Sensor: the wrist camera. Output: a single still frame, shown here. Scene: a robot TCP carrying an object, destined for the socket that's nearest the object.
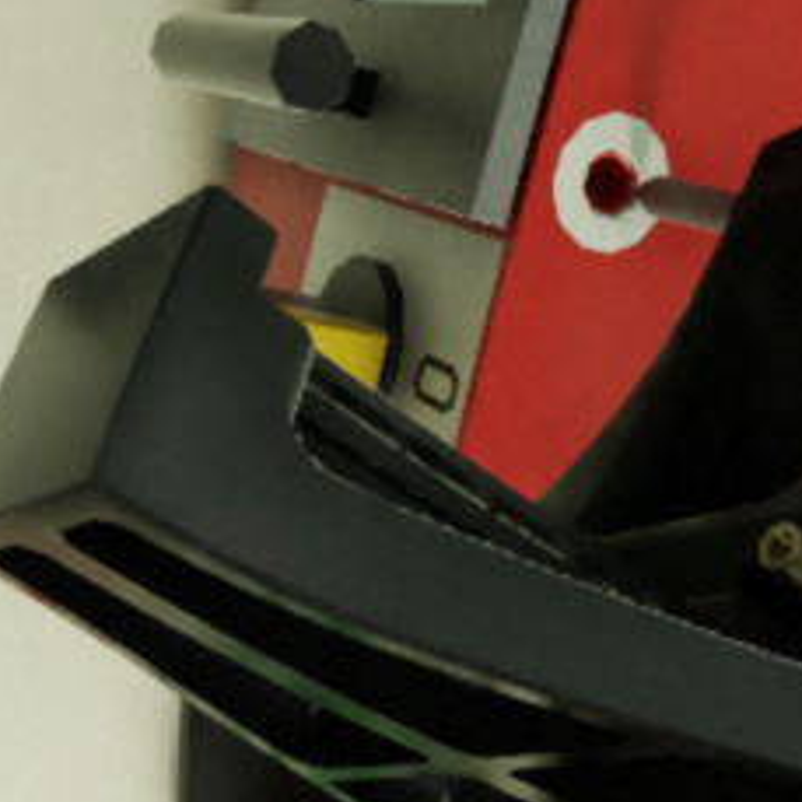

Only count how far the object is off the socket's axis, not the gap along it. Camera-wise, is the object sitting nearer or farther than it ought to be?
farther

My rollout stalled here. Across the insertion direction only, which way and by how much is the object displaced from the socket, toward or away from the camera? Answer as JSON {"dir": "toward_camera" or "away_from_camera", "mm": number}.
{"dir": "away_from_camera", "mm": 3.6}
